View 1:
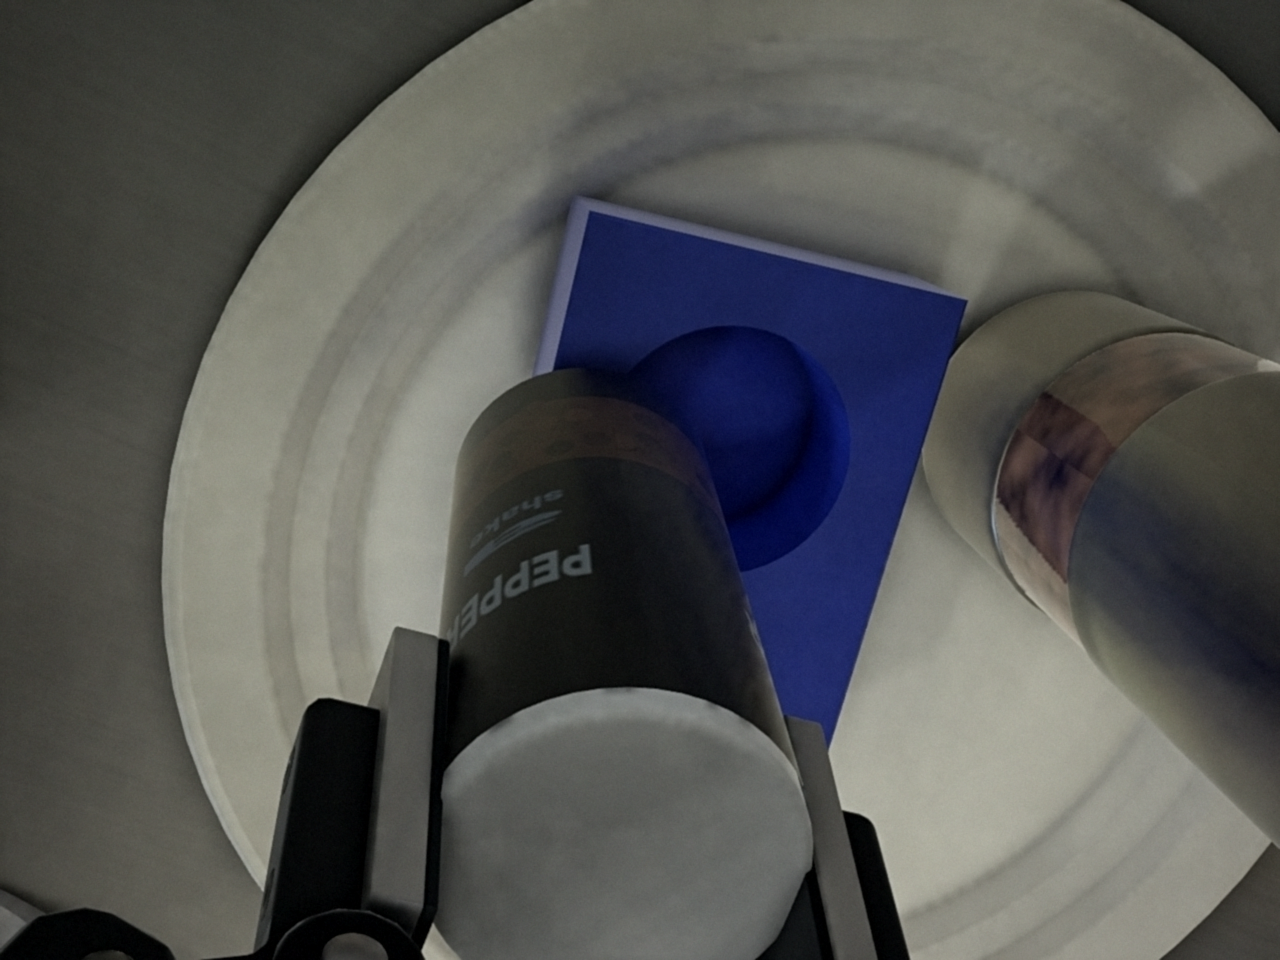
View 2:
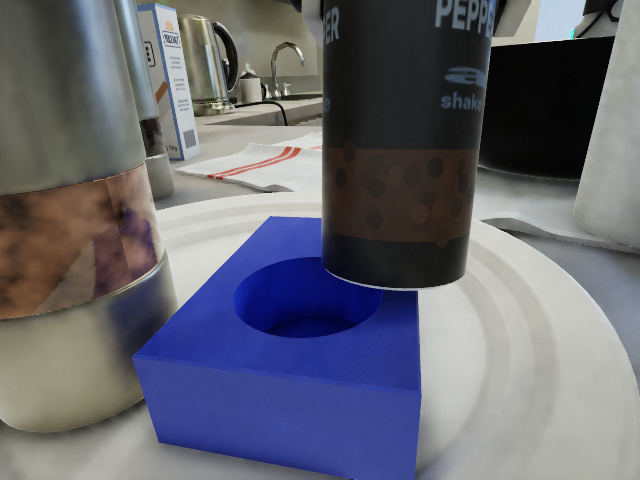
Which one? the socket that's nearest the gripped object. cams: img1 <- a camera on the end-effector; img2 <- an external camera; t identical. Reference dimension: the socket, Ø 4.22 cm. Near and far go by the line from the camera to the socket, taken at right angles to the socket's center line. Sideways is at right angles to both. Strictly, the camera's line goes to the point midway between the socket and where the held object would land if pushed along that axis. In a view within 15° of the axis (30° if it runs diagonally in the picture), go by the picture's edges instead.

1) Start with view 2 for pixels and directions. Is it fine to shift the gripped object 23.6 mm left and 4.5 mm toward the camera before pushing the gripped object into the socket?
No. Swing the gripped object's tail end 2° left and 9° toward the camera, pivoting on its leading end. Then make that move, and push it straight in.
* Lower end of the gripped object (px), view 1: (581, 483)
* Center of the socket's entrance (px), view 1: (724, 453)
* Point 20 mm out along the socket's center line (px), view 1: (751, 490)
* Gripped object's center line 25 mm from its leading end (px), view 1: (589, 562)
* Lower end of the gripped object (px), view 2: (390, 265)
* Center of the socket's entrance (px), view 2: (308, 290)
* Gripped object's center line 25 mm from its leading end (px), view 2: (396, 176)
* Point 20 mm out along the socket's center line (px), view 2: (303, 224)
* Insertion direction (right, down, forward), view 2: [0.05, 0.91, 0.40]
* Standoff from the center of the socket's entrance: 5.4 mm
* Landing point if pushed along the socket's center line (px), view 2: (390, 281)
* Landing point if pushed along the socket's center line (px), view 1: (578, 473)
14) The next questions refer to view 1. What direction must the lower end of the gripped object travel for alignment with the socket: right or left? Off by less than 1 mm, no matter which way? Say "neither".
Right
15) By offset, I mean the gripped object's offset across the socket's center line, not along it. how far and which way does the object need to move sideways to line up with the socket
22.5 mm right
